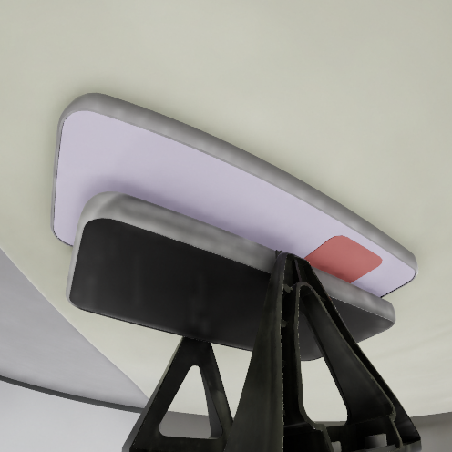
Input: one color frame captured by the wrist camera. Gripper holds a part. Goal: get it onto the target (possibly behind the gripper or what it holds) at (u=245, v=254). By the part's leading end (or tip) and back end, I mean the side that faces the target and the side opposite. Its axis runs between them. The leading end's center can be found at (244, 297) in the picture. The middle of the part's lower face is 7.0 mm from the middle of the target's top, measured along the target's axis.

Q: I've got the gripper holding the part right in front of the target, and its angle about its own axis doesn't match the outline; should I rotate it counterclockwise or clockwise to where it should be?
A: Rotate it 2° counterclockwise.
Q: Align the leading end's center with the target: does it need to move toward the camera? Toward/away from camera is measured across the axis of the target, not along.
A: yes
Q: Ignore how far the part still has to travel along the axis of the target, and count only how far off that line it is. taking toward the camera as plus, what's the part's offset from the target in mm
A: -25 mm
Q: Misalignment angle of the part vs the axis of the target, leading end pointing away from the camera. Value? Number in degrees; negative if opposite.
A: 1
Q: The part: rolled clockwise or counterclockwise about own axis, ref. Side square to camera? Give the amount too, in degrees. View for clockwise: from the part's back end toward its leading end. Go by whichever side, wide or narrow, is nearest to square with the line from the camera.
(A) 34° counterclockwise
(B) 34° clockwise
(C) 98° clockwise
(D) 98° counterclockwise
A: B
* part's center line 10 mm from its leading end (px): (244, 317)
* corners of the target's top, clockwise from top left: (59, 95), (427, 274), (321, 328), (48, 240)
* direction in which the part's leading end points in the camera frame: [0.07, -0.85, 0.52]
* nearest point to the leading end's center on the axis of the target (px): (244, 268)
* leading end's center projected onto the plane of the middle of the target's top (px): (244, 284)
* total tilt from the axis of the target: 3°
